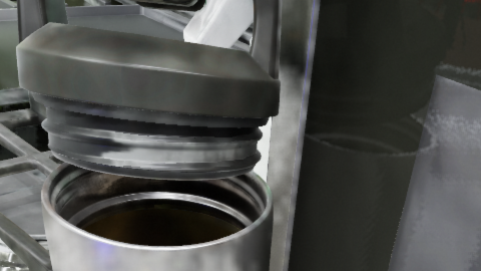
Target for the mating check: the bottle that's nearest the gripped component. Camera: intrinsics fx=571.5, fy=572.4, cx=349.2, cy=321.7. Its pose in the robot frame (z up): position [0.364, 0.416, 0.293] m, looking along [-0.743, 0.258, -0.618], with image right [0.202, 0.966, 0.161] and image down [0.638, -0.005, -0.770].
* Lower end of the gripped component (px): [158, 161]
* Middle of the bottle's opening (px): [162, 189]
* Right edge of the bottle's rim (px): [266, 192]
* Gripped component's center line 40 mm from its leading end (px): [156, 25]
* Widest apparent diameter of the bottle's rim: 219 px
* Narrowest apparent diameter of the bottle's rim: 99 px
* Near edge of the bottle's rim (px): [165, 246]
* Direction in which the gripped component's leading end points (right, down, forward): [-0.12, 0.91, 0.41]
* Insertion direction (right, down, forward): [-0.16, 0.77, 0.62]
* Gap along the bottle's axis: 9.8 mm
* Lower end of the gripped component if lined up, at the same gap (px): [161, 162]
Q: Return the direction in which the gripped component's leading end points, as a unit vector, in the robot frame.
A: [0.25, -0.02, -0.97]
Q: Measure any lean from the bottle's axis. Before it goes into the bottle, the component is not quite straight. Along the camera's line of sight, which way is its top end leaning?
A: Away from the camera
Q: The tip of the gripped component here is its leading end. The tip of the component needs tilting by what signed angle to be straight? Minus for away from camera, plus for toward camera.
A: -14°
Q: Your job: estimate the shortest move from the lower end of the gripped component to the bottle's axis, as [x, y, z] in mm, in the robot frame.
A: [0.5, 0.9, 0.0]
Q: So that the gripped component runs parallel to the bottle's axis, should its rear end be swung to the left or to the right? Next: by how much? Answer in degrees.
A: Left, 2°
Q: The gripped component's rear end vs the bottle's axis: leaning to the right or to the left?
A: Right
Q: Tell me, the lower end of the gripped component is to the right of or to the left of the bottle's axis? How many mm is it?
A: Left, 0.9 mm
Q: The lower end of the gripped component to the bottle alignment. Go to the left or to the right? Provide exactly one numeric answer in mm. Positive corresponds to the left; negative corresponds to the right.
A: -0.9
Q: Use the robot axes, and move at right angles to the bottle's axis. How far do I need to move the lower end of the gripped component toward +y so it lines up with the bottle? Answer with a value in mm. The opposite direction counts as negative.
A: 0.9
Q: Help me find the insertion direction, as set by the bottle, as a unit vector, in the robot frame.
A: [0.00, 0.00, -1.00]
